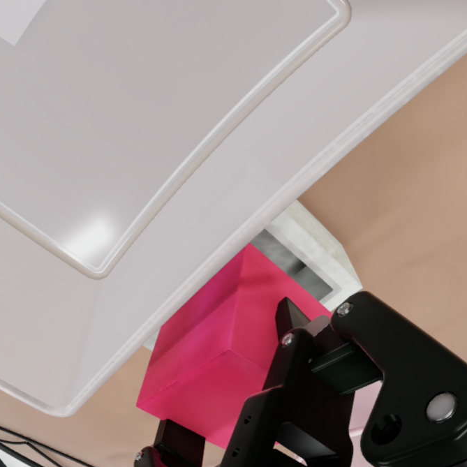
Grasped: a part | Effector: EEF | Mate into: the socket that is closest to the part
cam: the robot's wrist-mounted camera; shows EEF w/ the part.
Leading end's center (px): [248, 310]
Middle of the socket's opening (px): [249, 293]
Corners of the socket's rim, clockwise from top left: [162, 297], [248, 214], [334, 289], [250, 351]
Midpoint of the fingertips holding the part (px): [238, 358]
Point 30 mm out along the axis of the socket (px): [253, 335]
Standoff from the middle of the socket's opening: 0.0068 m
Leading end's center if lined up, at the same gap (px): [250, 302]
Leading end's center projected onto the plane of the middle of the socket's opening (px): [247, 301]
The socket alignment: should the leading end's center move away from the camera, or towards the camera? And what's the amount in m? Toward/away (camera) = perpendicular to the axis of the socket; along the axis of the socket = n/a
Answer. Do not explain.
0.0052 m towards
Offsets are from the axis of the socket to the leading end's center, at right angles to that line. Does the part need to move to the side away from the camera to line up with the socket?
No
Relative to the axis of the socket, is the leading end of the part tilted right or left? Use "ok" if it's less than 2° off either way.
Right
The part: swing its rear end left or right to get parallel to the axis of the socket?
Right
